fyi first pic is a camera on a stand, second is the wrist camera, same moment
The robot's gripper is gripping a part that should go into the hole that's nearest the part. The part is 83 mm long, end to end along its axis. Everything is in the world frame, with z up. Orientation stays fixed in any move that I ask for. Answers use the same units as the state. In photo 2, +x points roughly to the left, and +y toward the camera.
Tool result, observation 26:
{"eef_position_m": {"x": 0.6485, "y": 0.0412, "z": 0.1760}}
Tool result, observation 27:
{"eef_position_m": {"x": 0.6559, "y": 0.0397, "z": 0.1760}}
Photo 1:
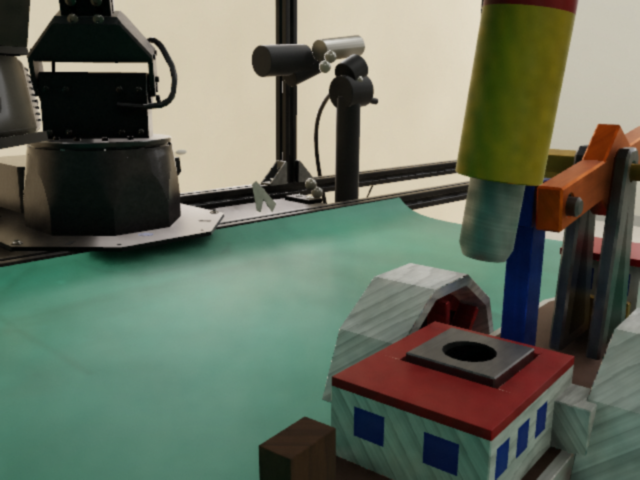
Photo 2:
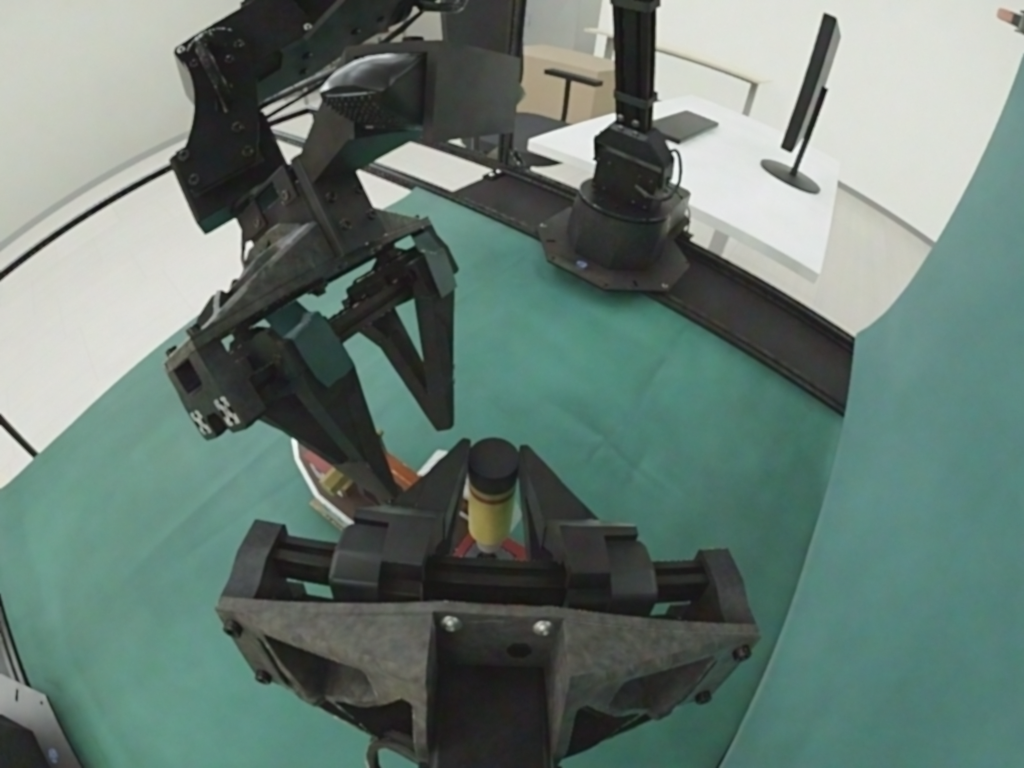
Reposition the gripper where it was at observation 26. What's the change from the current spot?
{"x": -0.0074, "y": 0.0015, "z": 0.0000}

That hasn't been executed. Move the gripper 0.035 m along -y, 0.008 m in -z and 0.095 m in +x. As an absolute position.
{"x": 0.7509, "y": 0.0047, "z": 0.1680}

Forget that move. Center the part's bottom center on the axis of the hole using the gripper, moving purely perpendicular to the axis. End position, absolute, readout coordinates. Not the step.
{"x": 0.6561, "y": 0.0419, "z": 0.1760}
